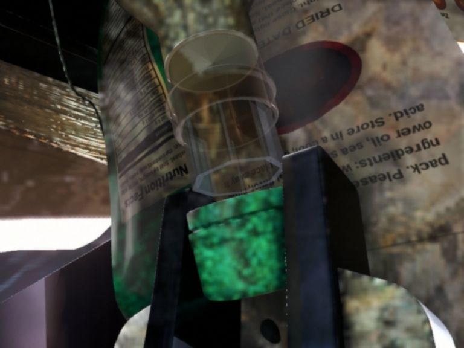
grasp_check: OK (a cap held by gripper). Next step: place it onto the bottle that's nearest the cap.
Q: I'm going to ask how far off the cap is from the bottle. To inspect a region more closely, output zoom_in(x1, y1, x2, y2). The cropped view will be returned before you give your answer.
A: zoom_in(100, 108, 340, 348)
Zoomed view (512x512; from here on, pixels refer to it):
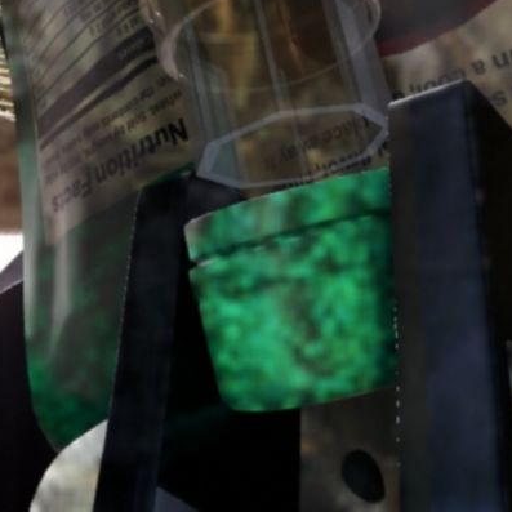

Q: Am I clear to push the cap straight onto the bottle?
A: No. Tilt the cap's back end 12 deg towards the camera, pivoting on its leading end. Then slide it straight on.
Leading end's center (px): [308, 196]
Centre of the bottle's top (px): [296, 150]
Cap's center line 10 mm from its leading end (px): [334, 297]
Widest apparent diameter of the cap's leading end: 257 px
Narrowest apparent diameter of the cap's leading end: 22 px
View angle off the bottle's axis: 70 deg
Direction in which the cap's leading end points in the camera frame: [-0.24, -0.96, 0.15]
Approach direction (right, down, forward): [-0.21, -0.91, 0.36]
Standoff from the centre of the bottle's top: 5.1 mm
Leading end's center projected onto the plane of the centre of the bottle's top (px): [297, 149]
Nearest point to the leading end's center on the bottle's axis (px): [307, 197]
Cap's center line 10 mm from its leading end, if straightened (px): [332, 296]
